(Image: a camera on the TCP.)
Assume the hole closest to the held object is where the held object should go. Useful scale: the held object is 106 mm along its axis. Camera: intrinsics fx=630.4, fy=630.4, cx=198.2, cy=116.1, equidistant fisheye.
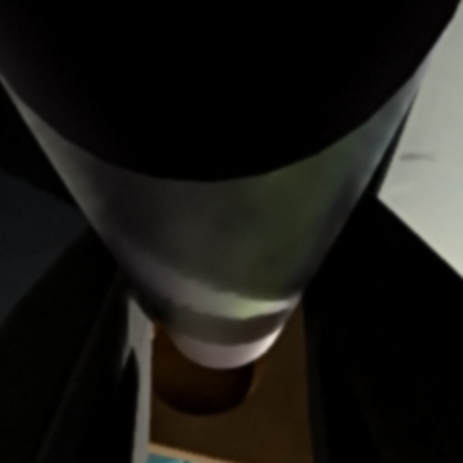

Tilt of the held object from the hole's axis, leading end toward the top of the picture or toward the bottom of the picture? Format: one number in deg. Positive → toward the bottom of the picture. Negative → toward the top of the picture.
-7
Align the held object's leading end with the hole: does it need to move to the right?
no
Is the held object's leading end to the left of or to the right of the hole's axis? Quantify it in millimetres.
right, 1.4 mm
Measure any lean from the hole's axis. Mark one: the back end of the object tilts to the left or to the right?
left
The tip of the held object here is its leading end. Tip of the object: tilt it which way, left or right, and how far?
7° to the left
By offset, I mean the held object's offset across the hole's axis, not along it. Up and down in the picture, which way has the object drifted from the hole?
Up
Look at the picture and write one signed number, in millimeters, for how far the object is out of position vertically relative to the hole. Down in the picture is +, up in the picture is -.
-3.2 mm
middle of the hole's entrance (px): x=202, y=353
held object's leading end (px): x=223, y=308
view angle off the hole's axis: 14 degrees
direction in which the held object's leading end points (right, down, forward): [0.04, 0.46, 0.89]
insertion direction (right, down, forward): [-0.09, 0.56, 0.82]
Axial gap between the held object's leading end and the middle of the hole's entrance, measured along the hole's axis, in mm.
Hard to tell when looking along the axis: roughly 8 to 20 mm. A look from the side would settle it.
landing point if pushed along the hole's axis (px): x=211, y=335
